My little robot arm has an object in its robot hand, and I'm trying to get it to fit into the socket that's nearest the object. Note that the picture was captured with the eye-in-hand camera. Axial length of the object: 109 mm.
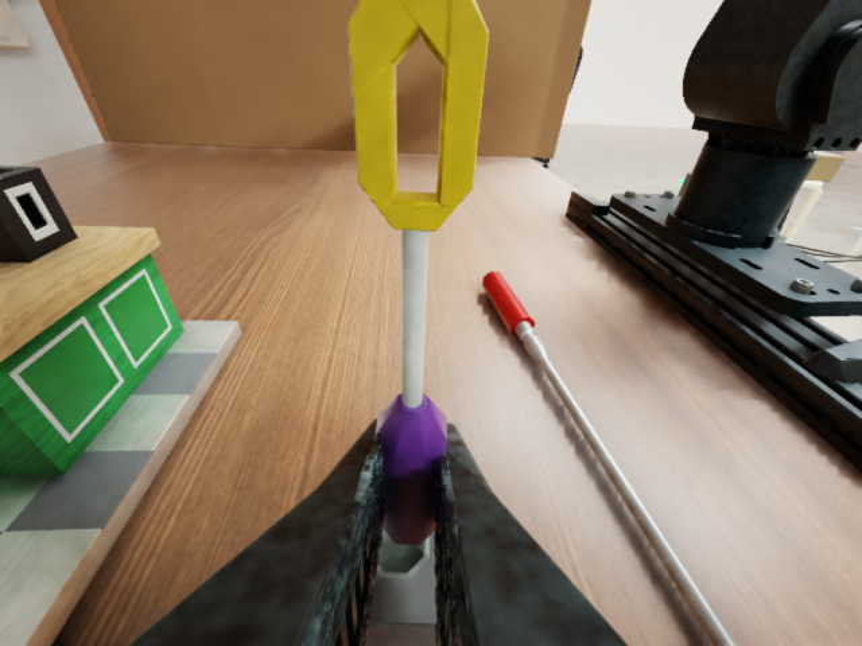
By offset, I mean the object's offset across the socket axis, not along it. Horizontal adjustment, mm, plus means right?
-3 mm
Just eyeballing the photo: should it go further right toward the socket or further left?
It should go further left.
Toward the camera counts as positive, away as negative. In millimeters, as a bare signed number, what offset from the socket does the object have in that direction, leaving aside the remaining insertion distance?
2
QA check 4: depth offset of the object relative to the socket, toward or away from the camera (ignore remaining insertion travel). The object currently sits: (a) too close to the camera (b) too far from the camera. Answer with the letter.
a
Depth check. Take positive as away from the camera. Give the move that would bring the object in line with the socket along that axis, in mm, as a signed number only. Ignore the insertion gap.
+2
